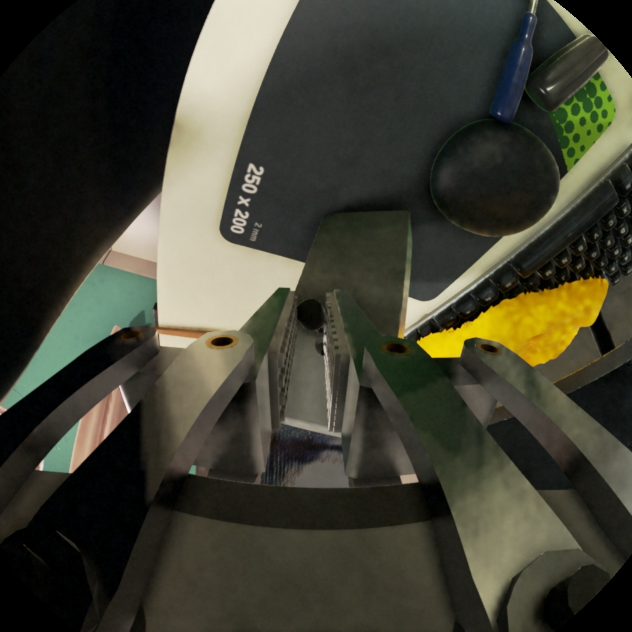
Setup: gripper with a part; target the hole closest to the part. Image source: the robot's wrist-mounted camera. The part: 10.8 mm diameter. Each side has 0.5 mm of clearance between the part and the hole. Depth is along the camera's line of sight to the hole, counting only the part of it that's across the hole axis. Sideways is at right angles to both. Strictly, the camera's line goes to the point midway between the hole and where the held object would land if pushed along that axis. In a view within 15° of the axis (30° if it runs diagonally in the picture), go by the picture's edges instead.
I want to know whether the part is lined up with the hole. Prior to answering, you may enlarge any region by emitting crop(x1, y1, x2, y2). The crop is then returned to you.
crop(260, 290, 360, 390)
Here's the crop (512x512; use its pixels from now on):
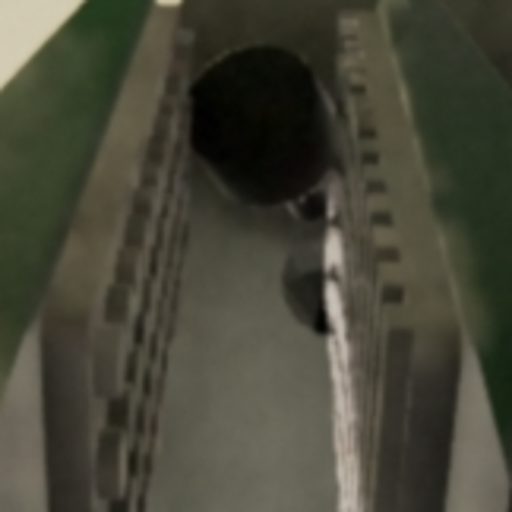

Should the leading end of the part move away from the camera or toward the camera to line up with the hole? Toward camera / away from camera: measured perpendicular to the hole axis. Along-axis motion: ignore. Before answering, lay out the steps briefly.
Leading end at (312, 206), hole at (348, 272)
Gap along the axis ≈ 4.1 mm
Pushed straight in, it lands at (326, 230)
Its miss has a component of 48.0 px away from the camera
Scale that way ≈ 9.94 px/mm
Offset = 48.0 / 9.94 = 4.8 mm
Answer: Toward

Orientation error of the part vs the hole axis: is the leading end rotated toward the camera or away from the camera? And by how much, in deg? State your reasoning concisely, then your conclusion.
If it were straight, the part would be seen about 35° from end-on
It's seen about 36° from end-on
Its rear end leans 36 - 35 = 1° away from the camera, so its leading end points toward the camera
Answer: Toward, 1°

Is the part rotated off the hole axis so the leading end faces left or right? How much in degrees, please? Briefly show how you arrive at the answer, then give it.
Leading end at (312, 206)
10 mm back along its center line: (272, 143)
If it were straight, that would be at (275, 144)
The difference has a component of 1.8 px left
At about 12.87 px/mm, that's 1.8 / 12.87 = 0.1 mm
Its rear end leans asin(0.1 / 10) = 1° that way, so its leading end points right
Answer: Right, 1°

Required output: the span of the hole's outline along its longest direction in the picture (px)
141 px

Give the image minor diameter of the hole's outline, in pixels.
119 px

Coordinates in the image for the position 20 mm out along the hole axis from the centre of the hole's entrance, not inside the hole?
(274, 148)

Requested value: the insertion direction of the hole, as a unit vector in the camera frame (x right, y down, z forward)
[0.30, 0.53, 0.79]

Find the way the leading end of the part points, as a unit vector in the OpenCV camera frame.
[0.32, 0.54, 0.78]

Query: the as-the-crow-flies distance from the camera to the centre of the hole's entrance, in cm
11.7 cm
